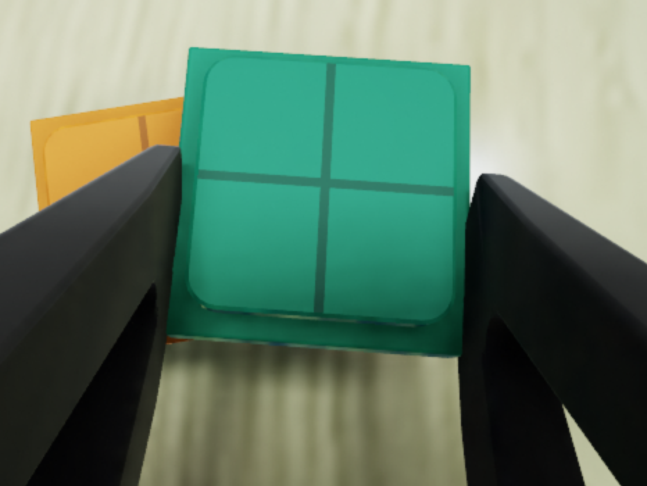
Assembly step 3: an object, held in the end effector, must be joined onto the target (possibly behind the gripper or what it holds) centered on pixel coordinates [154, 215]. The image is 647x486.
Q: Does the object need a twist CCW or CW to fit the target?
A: It needs a 13° twist CCW.
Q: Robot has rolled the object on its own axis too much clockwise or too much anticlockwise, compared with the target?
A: clockwise
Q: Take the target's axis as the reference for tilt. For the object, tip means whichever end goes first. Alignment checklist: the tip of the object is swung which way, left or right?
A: left
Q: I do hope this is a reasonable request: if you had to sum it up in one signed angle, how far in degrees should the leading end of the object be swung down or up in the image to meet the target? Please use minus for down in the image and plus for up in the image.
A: +4°
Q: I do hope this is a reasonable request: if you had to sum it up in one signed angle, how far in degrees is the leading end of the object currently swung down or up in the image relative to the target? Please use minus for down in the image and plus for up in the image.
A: -4°
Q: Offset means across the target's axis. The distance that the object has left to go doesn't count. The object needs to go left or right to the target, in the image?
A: Left
